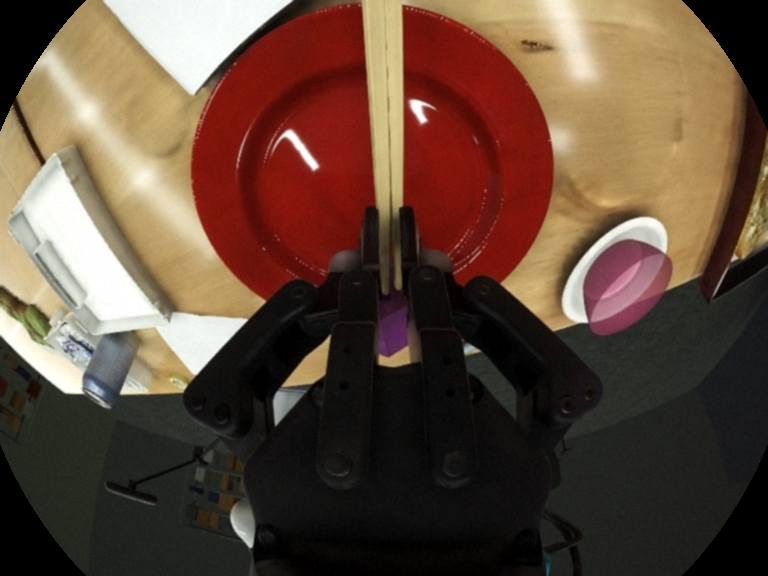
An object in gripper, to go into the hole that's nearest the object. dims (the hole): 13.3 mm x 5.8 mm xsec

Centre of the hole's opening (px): (378, 297)
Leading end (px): (391, 289)
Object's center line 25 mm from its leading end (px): (391, 254)
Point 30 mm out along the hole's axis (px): (369, 255)
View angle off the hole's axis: 44°
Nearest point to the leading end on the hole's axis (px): (377, 293)
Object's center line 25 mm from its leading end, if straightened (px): (385, 254)
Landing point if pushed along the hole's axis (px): (392, 294)
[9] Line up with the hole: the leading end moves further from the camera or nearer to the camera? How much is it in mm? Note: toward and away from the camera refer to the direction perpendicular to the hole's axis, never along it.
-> 0.5 mm nearer
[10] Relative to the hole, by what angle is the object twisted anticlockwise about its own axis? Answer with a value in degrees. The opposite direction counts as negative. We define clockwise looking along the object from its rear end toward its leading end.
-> +23
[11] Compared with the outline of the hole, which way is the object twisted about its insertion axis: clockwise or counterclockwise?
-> It's twisted counterclockwise.
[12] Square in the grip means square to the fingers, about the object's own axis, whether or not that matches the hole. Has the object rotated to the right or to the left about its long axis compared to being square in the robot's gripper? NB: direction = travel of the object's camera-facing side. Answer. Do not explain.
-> Right
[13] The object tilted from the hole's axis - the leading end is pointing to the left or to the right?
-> Left
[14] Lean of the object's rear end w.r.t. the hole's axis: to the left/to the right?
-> Right
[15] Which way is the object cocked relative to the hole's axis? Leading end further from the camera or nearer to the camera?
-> Further
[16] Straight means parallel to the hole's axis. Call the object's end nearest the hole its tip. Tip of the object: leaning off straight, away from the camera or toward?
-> Away
